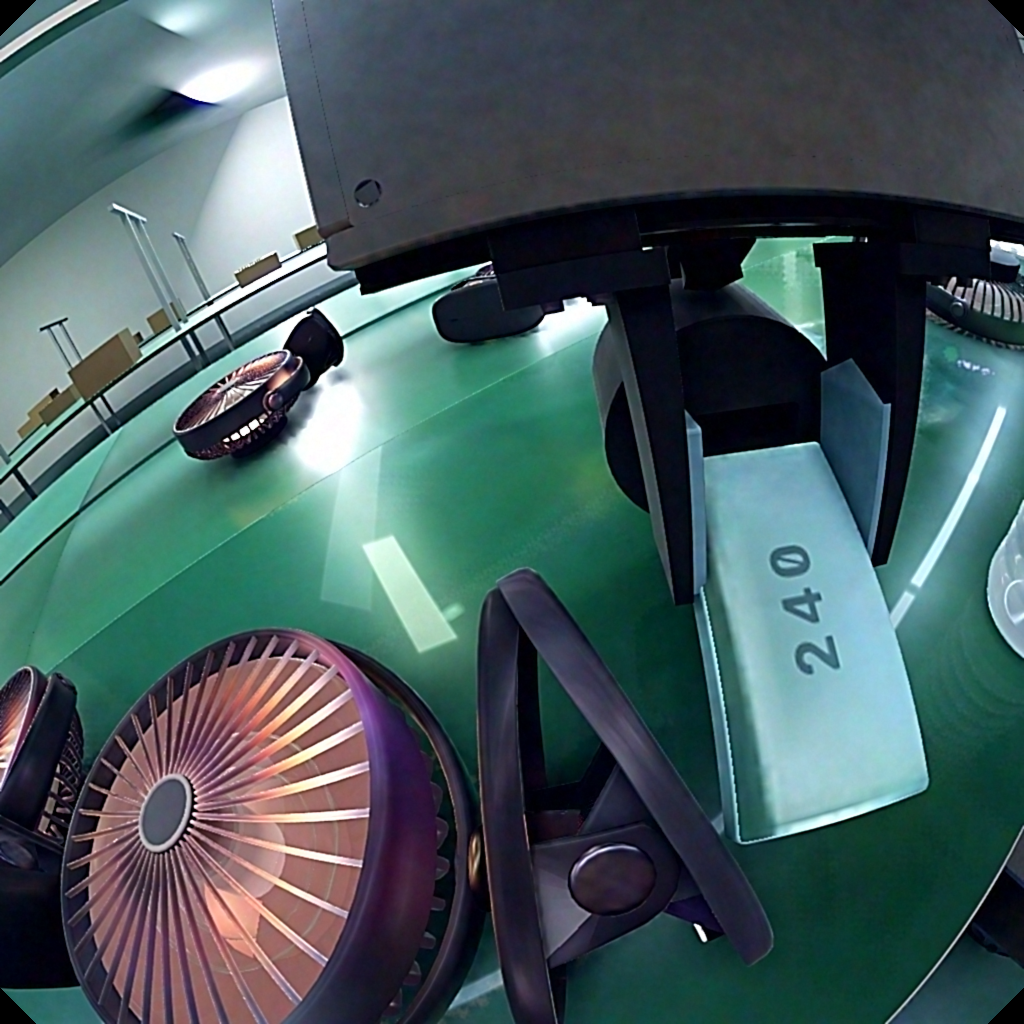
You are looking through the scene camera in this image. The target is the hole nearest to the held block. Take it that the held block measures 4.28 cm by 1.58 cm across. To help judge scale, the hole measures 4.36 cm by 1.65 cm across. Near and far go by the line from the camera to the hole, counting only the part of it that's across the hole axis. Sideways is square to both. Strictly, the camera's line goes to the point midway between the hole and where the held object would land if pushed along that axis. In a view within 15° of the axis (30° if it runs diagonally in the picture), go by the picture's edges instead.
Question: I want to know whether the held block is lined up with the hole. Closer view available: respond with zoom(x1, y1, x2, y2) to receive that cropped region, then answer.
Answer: zoom(460, 260, 1020, 820)
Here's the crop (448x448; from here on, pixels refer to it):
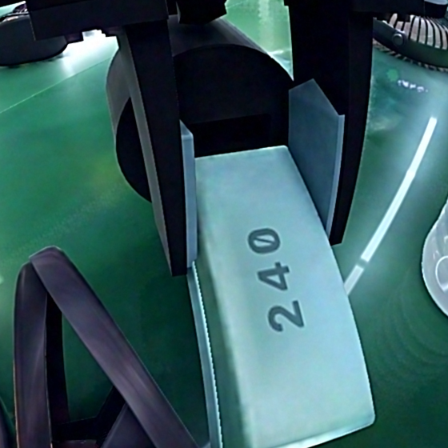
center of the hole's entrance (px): (215, 140)
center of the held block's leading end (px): (227, 165)
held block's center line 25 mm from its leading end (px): (249, 229)
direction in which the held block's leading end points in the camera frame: [-0.01, -0.82, 0.58]
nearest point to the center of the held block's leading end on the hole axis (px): (224, 159)
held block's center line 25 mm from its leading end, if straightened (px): (251, 218)
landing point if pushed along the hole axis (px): (217, 146)
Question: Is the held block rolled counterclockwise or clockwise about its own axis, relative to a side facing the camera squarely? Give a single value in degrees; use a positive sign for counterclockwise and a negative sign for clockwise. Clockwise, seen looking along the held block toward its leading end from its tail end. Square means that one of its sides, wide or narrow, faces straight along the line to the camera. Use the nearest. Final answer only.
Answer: -21
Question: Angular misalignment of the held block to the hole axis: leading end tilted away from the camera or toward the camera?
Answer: toward
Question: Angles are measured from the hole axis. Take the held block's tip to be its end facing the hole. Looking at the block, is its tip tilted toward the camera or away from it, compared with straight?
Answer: toward
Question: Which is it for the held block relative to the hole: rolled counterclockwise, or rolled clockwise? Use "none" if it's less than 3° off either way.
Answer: none
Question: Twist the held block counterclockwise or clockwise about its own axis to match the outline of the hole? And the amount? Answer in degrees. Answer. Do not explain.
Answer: 1° counterclockwise
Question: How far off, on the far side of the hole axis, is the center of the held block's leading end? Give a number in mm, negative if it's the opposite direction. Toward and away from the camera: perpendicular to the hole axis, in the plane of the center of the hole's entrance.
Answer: 3
